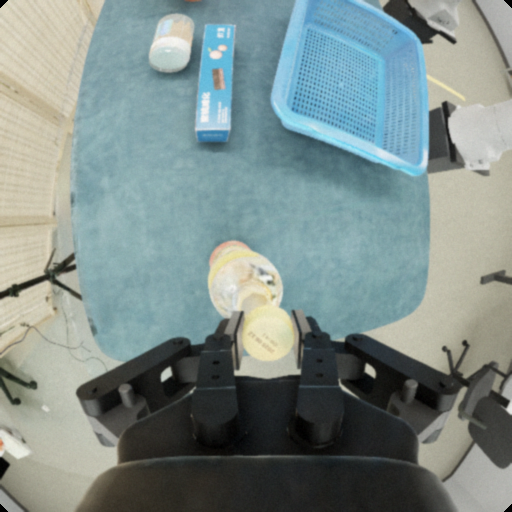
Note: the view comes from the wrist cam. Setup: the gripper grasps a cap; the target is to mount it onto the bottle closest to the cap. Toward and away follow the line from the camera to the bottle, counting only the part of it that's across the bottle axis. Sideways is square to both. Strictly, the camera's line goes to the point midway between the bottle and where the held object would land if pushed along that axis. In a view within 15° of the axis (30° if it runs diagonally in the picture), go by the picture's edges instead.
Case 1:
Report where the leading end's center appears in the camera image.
(268, 327)
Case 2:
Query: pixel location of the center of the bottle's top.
(255, 307)
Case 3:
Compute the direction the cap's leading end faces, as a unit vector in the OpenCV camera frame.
[0.04, -0.15, 0.99]
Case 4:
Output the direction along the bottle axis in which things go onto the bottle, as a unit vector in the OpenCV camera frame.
[-0.17, -0.13, 0.98]
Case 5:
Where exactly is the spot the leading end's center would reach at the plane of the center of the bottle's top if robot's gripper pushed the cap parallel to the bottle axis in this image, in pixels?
(260, 313)
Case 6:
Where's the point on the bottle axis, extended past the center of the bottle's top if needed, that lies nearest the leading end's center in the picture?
(262, 321)
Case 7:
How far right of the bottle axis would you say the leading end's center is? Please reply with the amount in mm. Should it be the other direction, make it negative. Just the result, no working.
+0.8
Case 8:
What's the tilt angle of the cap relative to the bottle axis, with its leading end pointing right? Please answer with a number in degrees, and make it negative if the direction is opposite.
+12
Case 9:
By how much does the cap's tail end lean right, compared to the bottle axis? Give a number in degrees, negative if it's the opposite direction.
-12
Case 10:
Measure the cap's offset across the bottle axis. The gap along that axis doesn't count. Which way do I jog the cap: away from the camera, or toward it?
toward
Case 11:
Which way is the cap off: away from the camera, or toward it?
away
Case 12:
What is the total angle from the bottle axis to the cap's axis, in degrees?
12
